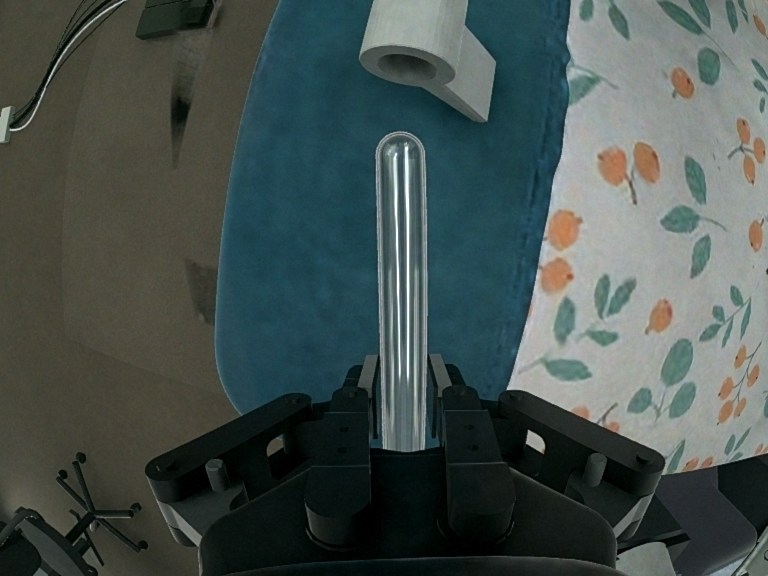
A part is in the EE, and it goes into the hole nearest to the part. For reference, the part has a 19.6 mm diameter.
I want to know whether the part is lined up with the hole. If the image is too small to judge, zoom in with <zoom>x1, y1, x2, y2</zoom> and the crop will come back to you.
<zoom>230, 20, 600, 390</zoom>
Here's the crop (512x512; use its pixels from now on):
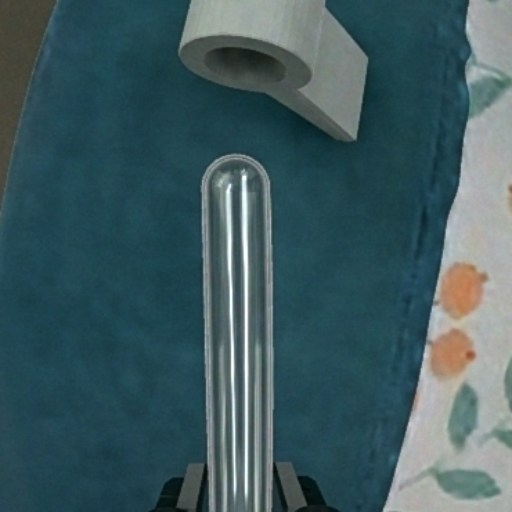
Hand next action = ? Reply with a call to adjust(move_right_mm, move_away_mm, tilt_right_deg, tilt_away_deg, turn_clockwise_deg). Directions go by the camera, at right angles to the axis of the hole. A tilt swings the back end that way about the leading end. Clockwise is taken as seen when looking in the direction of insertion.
adjust(-2.2, -7.4, -12, 2, 0)
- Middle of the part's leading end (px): [234, 155]
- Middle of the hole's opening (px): [245, 66]
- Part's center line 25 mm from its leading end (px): [237, 239]
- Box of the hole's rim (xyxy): [202, 47, 287, 83]
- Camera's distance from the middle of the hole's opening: 14.8 cm
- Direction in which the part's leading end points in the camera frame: [-0.02, -0.99, -0.17]
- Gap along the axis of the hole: 0.0259 m
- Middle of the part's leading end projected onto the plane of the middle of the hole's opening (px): [250, 77]
